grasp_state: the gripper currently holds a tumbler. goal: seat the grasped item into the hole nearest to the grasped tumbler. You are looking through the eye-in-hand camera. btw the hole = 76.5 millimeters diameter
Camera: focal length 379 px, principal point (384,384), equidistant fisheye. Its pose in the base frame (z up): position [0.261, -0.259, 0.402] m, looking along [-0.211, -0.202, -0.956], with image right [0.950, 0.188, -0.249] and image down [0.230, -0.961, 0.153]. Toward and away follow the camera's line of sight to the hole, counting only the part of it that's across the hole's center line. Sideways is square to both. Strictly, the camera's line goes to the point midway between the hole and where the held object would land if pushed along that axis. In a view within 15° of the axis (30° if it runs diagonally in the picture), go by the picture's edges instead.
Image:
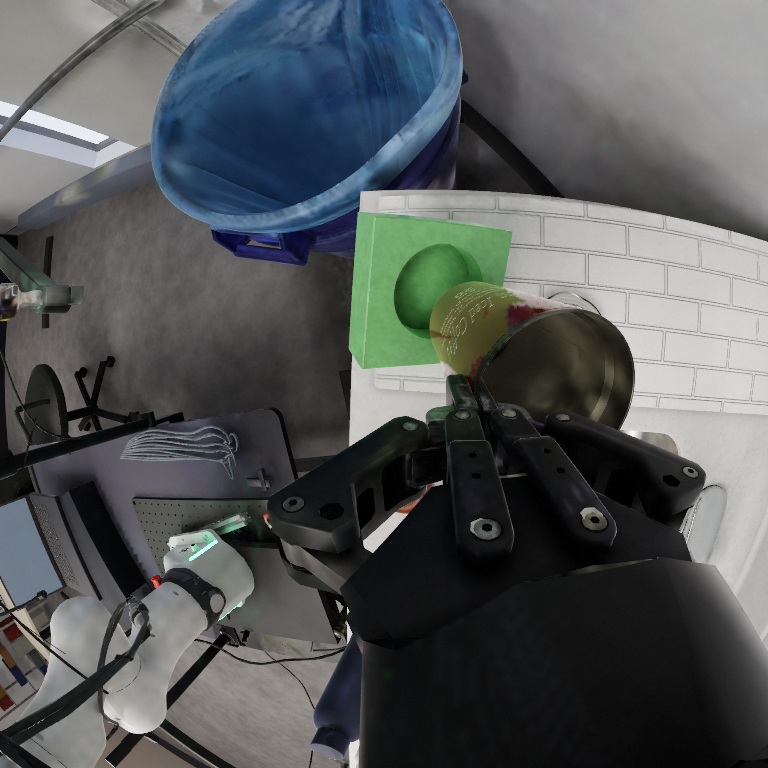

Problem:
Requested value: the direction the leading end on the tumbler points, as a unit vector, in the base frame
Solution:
[-0.35, 0.17, -0.92]
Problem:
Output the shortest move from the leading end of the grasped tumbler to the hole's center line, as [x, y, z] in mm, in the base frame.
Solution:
[-19.2, 15.5, 19.7]
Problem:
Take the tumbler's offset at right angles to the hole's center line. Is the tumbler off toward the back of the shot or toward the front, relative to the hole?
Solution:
Toward the back
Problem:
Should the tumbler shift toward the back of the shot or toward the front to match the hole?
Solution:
Toward the front
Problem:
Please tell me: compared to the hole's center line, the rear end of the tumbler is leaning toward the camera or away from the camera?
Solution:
toward
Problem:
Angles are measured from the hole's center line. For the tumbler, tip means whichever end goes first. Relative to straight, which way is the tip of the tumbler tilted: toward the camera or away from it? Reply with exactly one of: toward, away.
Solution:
away
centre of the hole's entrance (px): (440,292)
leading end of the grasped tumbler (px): (472,325)
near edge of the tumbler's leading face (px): (436,301)
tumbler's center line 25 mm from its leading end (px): (482,333)
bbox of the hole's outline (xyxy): [393, 243, 482, 338]
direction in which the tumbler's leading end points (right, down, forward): [-0.07, -0.39, 0.92]
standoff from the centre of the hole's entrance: 15.7 mm
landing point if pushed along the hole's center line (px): (462,318)
